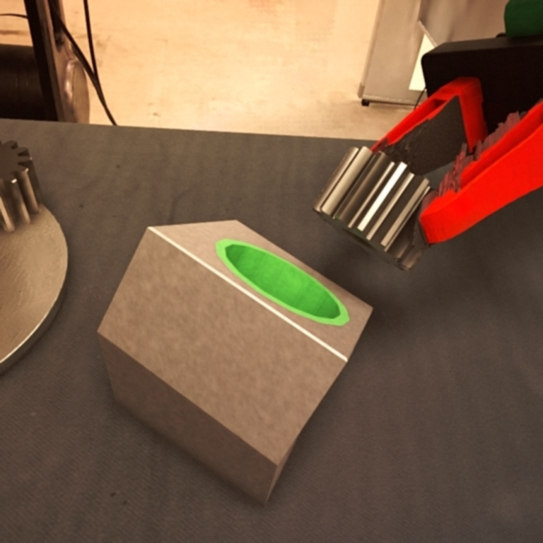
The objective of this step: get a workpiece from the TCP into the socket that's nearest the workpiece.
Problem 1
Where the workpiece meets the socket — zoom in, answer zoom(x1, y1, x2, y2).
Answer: zoom(170, 150, 460, 440)
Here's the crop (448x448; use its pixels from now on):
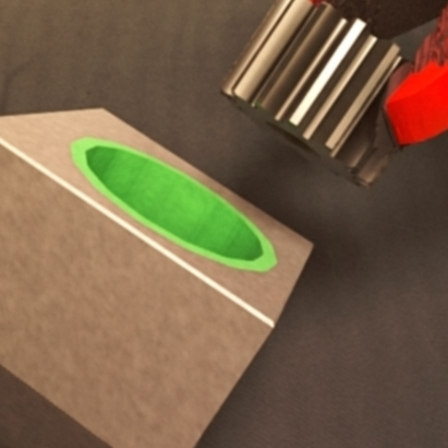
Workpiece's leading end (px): (293, 139)
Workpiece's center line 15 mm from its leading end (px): (329, 85)
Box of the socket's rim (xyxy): [85, 146, 262, 260]
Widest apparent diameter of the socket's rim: 206 px
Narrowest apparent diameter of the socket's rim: 55 px
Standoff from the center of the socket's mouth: 21.6 mm
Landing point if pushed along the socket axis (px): (245, 215)

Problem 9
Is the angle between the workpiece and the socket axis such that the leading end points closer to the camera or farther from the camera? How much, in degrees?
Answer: 13 degrees closer

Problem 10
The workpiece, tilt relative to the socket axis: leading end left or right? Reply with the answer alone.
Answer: Left

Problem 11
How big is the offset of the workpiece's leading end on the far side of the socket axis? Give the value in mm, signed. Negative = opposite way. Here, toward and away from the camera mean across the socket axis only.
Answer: 20.7
